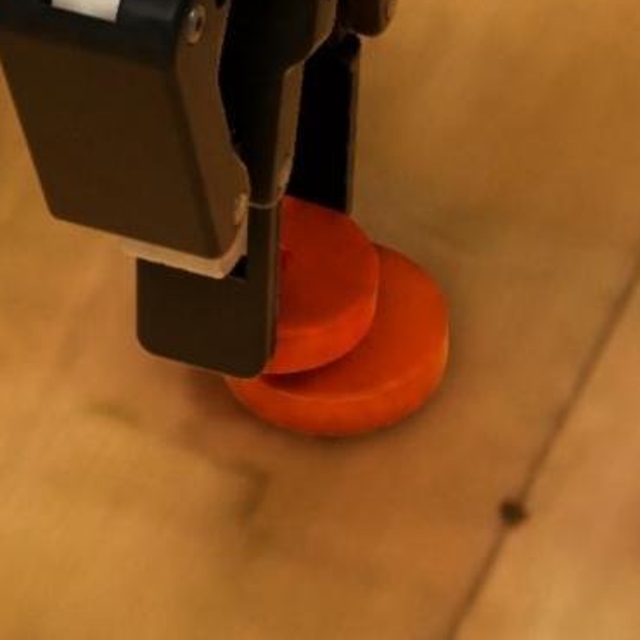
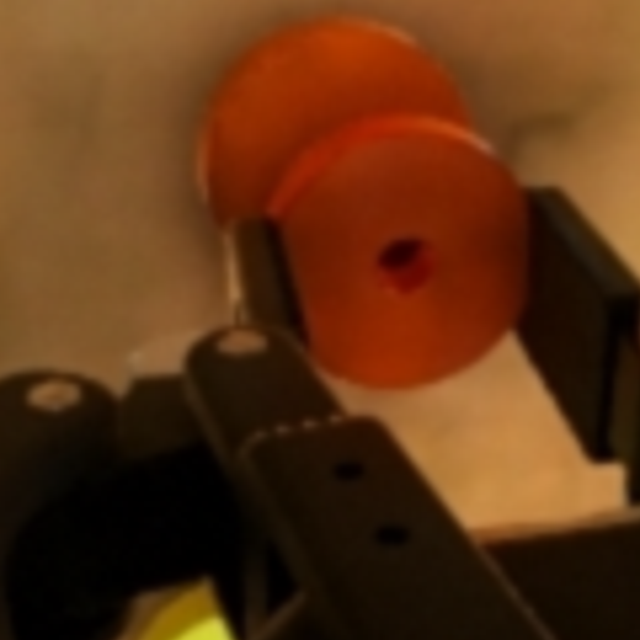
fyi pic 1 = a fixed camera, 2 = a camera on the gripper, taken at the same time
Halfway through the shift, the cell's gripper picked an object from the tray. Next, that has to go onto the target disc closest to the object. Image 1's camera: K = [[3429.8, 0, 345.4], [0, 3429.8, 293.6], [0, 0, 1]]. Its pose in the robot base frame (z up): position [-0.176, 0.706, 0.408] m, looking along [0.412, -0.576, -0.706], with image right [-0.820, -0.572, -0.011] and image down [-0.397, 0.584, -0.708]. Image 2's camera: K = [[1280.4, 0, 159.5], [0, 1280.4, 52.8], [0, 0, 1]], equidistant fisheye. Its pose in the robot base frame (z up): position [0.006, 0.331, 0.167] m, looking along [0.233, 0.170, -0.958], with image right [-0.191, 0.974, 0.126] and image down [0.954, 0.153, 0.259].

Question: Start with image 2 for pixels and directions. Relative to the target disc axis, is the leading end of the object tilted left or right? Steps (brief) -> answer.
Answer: Leading end at (393, 242)
10 mm back along its center line: (408, 269)
If it were straight, that would be at (415, 273)
The difference has a component of 8.0 px left
At about 7.41 px/mm, that's 8.0 / 7.41 = 1.1 mm
Its tail end leans asin(1.1 / 10) = 6° that way, so its leading end points right
Answer: right
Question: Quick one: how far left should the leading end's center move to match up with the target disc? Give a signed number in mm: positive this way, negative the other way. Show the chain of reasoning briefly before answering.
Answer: Leading end at (393, 242), target disc at (344, 166)
Gap along the axis ≈ 5.0 mm
Pushed straight on, it lands at (382, 228)
Its miss has a component of 42.2 px right
Scale that way ≈ 7.01 px/mm
Offset = 42.2 / 7.01 = 6.0 mm
Answer: +6.0
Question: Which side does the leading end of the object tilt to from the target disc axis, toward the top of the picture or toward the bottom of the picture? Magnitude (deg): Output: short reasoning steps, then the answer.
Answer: Leading end at (393, 242)
10 mm back along its center line: (408, 269)
If it were straight, that would be at (415, 273)
The difference has a component of 4.6 px toward the top of the picture
At about 7.09 px/mm, that's 4.6 / 7.09 = 0.6 mm
Its tail end leans asin(0.6 / 10) = 3° that way, so its leading end points toward the bottom of the picture
Answer: 3 degrees down
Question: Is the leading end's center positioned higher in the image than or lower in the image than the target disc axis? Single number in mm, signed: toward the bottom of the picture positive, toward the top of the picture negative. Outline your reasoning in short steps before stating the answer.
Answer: Leading end at (393, 242), target disc at (344, 166)
Gap along the axis ≈ 5.0 mm
Pushed straight on, it lands at (382, 228)
Its miss has a component of 64.7 px toward the bottom of the picture
Scale that way ≈ 6.8 px/mm
Offset = 64.7 / 6.8 = 9.5 mm
Answer: +9.5
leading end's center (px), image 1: (263, 301)
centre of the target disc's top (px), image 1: (332, 314)
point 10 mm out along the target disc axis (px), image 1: (331, 271)
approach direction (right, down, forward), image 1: [0.01, 0.71, 0.71]
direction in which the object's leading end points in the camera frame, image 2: [-0.02, -0.20, 0.98]
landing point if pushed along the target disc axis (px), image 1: (264, 322)
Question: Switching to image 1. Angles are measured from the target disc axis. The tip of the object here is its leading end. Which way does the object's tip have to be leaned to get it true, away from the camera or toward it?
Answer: Away
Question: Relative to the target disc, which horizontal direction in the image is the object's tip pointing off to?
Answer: Left
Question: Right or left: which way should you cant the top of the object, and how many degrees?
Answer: Left, 6 degrees
